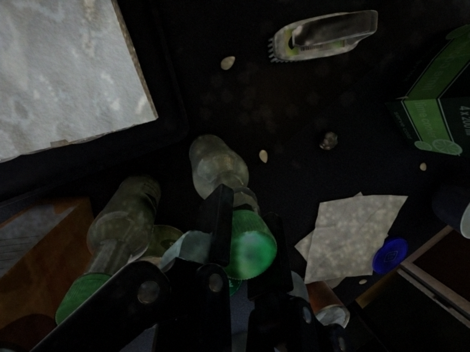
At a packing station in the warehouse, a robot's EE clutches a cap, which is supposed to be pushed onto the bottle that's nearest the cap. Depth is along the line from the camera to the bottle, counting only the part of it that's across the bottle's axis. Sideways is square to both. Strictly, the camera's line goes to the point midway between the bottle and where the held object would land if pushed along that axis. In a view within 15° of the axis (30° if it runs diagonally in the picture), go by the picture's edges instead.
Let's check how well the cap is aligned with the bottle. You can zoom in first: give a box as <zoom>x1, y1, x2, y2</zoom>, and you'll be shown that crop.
<zoom>160, 170, 280, 290</zoom>
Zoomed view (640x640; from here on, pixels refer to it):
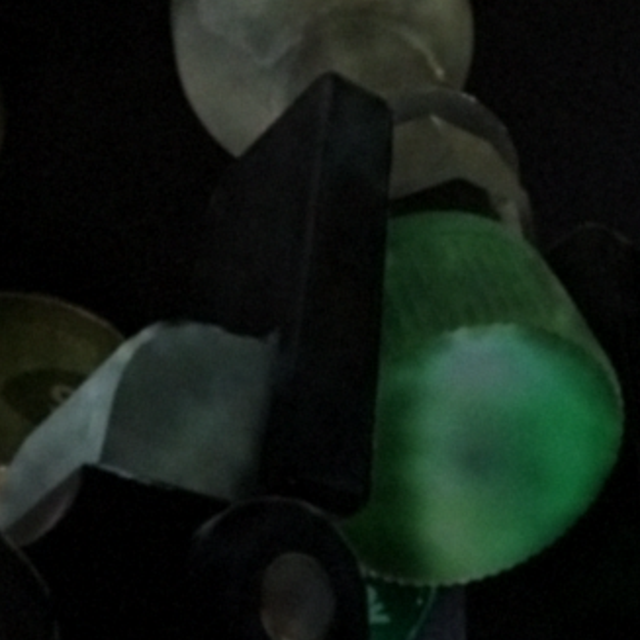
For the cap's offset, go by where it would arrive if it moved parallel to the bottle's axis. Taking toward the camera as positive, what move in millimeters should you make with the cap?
-3.0 mm
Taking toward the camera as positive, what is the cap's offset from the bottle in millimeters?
3.0 mm
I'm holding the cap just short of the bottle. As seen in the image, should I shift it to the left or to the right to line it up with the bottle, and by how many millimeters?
To the right, 5.5 mm
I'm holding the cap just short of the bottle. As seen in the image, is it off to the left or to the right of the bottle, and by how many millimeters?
To the left, 5.5 mm
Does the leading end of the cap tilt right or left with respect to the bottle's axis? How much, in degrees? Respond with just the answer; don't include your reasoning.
right, 1°
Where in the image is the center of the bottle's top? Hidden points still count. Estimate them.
(444, 257)
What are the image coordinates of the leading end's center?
(420, 338)
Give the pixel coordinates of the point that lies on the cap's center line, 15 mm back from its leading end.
(470, 457)
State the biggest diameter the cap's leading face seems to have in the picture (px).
294 px
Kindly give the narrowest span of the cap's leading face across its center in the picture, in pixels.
232 px
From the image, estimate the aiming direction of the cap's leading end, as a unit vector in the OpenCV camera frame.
[-0.24, -0.35, 0.91]
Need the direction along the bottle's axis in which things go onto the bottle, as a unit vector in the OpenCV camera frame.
[-0.24, -0.33, 0.91]
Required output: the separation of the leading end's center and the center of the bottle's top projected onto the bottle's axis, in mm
13.6 mm
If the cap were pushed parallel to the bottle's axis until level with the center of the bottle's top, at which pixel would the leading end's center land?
(385, 259)
